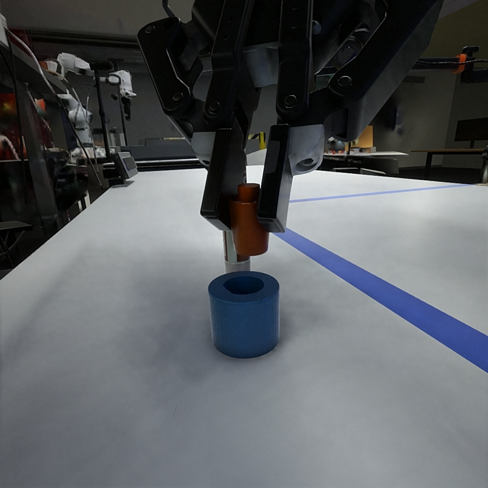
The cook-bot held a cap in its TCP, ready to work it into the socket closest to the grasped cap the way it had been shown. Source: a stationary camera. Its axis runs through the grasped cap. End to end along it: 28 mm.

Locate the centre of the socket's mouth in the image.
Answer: (243, 284)

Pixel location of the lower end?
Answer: (251, 249)

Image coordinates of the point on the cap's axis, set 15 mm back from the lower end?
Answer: (250, 216)

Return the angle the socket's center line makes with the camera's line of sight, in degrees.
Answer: 64.0

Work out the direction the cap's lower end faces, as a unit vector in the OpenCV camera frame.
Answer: [0.04, 0.92, 0.39]

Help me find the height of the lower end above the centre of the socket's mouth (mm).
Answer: 17

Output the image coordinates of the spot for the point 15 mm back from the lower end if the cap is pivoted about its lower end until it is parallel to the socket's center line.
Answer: (250, 215)

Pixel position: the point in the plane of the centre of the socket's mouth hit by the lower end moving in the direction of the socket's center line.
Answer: (252, 284)

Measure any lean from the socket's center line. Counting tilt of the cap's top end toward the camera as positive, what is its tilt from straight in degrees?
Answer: 4.9°

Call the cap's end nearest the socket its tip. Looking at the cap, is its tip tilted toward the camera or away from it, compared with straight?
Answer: away
